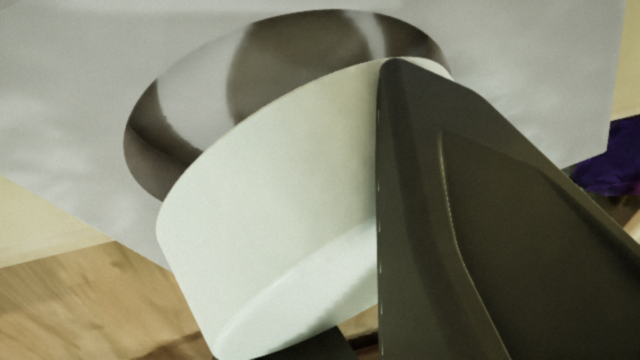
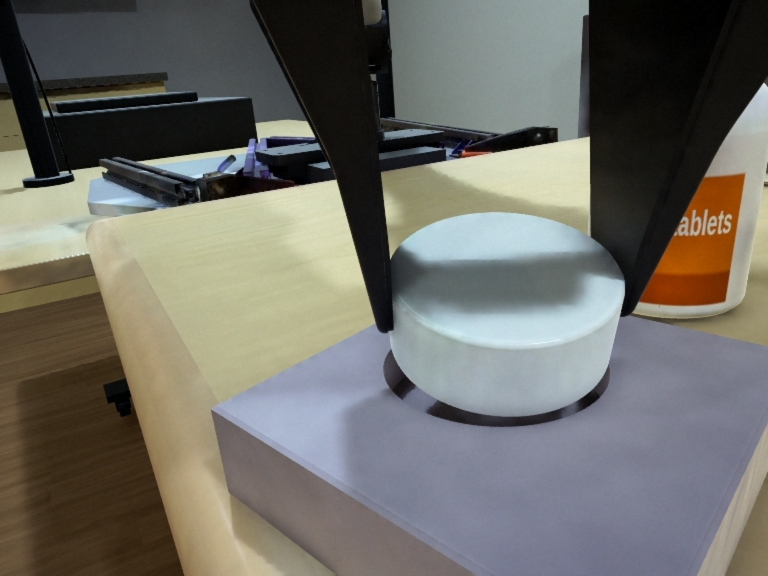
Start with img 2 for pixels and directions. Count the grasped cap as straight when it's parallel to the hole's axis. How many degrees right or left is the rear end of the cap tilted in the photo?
4° right.
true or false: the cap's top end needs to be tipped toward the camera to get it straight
false
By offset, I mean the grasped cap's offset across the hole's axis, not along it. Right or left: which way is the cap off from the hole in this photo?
It's off to the right.
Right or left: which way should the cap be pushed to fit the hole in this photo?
It should be pushed to the left.
